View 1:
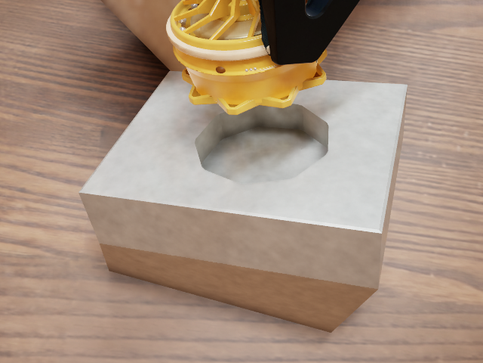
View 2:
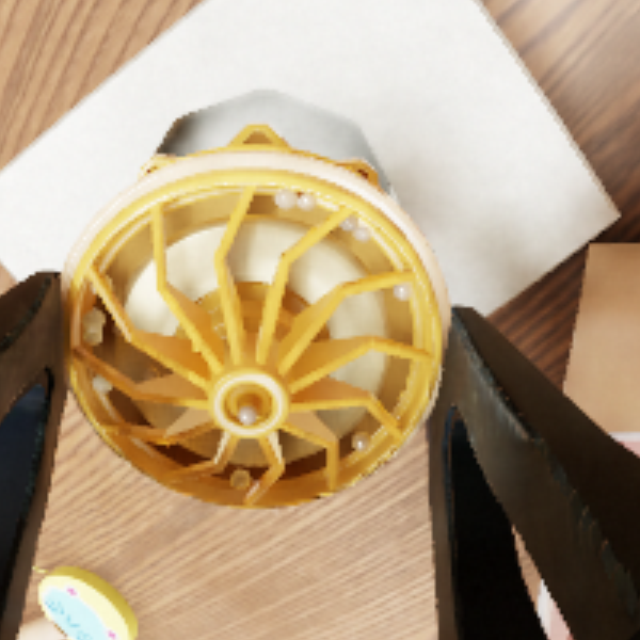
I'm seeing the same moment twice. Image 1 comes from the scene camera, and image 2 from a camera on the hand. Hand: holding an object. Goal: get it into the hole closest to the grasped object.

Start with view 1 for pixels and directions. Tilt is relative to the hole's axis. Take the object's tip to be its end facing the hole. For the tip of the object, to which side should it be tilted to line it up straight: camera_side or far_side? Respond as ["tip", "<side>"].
["tip", "camera_side"]
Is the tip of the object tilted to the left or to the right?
The tip is tilted to the right.
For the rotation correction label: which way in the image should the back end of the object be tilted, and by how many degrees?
Right, 2°
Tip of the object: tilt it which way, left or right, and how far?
2° to the left
